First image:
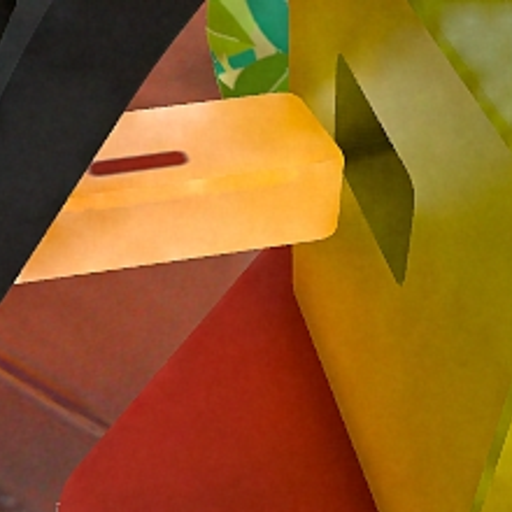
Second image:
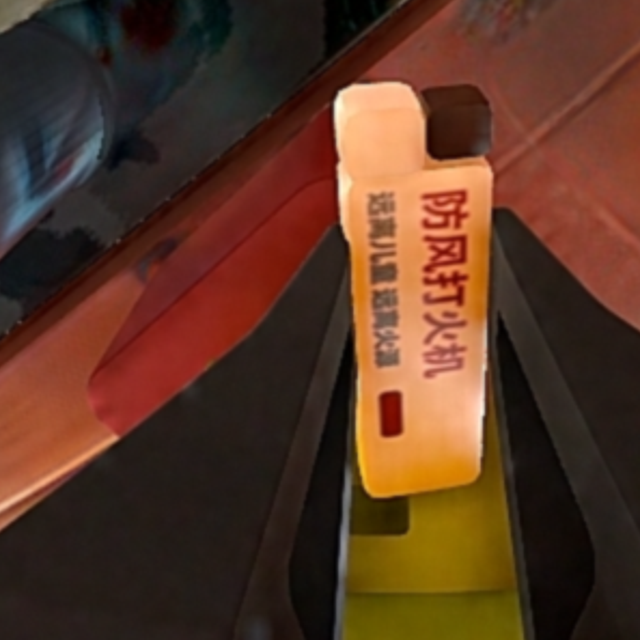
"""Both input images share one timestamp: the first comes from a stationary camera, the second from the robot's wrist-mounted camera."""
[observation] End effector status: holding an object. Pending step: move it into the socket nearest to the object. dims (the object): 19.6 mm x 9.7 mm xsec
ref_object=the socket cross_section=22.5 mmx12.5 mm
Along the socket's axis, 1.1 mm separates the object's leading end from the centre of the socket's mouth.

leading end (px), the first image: (320, 160)
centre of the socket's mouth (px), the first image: (369, 168)
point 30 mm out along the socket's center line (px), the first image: (67, 241)
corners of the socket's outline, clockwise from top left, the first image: (336, 45), (416, 187), (402, 295), (333, 153)
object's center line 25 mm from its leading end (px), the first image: (101, 190)
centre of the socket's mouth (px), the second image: (341, 509)
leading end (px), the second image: (418, 474)
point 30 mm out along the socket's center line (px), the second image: (330, 368)
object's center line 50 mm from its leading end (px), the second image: (415, 240)
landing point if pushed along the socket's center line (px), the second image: (418, 479)
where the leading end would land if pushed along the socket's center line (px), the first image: (329, 158)
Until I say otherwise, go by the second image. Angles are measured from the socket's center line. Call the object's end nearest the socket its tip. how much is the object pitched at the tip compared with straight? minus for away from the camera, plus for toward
-7°
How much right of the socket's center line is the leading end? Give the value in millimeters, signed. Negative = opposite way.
13
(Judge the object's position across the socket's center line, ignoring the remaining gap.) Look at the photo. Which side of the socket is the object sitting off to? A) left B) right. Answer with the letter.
B
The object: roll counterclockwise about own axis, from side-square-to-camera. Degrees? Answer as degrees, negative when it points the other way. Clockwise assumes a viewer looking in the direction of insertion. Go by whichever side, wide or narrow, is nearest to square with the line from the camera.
11
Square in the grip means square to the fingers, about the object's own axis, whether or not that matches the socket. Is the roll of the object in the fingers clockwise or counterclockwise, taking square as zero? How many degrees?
counterclockwise, 10 degrees
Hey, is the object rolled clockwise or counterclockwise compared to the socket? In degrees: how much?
counterclockwise, 11 degrees
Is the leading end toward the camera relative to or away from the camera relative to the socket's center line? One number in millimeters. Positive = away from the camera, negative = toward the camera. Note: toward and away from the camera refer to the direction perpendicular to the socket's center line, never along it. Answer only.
7
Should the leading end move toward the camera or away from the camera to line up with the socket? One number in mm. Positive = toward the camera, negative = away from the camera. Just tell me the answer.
7
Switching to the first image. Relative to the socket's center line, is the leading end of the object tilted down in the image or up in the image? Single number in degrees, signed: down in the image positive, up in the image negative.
5
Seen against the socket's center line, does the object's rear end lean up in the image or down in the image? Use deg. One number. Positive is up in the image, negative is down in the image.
5
